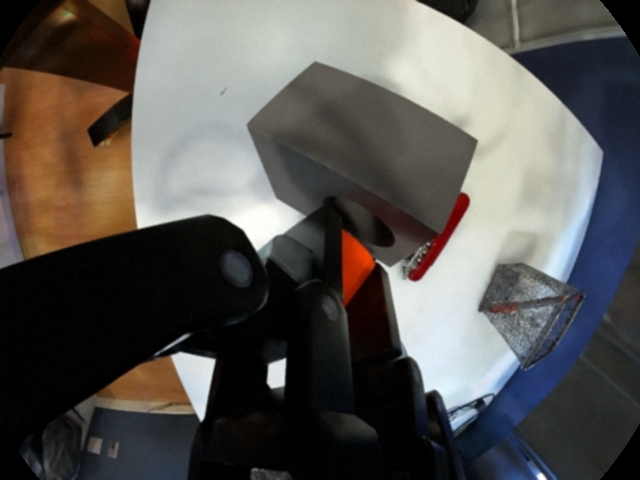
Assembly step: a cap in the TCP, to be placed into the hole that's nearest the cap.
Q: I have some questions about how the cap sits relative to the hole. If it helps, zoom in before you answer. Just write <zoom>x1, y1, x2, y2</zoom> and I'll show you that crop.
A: <zoom>280, 170, 440, 330</zoom>
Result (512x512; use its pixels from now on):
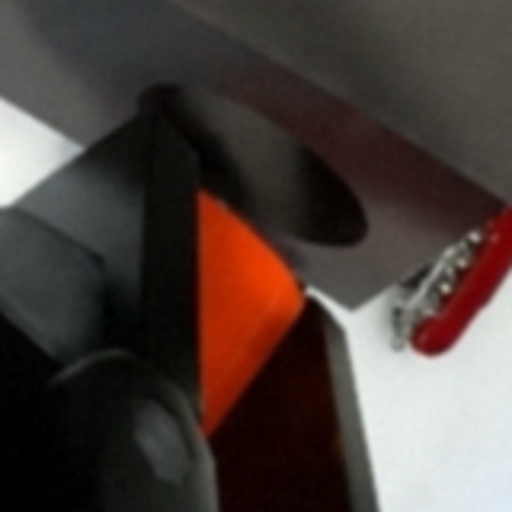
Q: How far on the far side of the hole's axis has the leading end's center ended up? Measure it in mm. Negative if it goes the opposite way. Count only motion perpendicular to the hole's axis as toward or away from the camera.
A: 9.7
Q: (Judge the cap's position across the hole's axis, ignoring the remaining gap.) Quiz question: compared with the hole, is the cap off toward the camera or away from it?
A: Away from it
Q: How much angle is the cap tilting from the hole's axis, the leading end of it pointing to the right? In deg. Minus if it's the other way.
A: 5
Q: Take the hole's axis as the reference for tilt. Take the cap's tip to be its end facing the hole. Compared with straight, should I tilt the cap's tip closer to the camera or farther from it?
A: Closer to the camera.
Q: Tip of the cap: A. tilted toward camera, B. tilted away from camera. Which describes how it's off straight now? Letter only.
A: B
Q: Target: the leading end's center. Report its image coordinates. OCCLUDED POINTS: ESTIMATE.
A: [205, 240]
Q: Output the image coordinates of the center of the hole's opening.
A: [248, 171]
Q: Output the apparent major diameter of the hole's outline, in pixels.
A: 266 px
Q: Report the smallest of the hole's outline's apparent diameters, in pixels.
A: 93 px
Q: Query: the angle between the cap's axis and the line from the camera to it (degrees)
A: 74 degrees
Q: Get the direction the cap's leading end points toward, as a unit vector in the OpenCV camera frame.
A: [0.61, -0.76, 0.24]
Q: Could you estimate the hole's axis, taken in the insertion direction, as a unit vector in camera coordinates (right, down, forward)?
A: [0.54, -0.81, 0.21]
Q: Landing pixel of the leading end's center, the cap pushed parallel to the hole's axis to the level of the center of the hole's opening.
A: [234, 195]
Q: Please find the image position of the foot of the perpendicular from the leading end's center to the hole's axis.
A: [217, 220]
